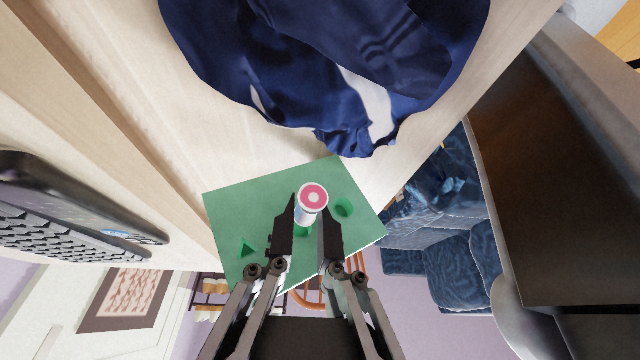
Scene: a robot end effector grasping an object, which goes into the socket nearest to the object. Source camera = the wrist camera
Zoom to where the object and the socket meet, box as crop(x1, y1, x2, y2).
crop(240, 150, 350, 260)
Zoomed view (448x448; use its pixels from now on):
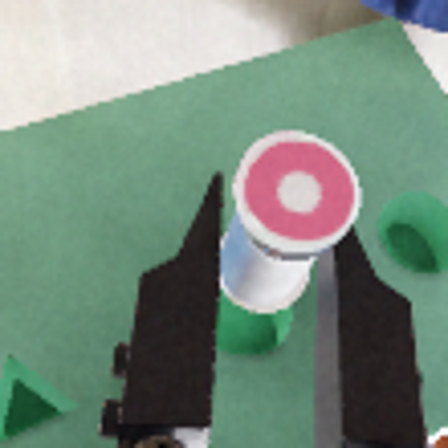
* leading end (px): (260, 267)
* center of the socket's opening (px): (244, 307)
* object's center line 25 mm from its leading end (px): (278, 236)
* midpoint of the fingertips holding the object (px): (274, 188)
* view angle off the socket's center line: 21°
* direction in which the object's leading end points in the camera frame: [-0.21, 0.40, 0.89]
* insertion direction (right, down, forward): [-0.22, 0.52, 0.82]
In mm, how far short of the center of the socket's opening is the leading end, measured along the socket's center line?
Unclear from this far: probably 14 to 36 mm. A closer look would settle it.
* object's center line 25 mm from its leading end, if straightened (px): (280, 219)
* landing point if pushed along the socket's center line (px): (247, 298)
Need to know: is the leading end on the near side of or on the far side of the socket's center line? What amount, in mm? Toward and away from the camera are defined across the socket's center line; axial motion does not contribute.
far side, 2.5 mm
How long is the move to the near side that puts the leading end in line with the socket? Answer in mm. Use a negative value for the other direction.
2.5
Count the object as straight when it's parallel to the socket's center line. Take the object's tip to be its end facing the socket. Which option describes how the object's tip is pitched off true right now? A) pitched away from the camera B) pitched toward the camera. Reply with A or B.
A
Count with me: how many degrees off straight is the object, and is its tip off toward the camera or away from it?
8 degrees, away from the camera.
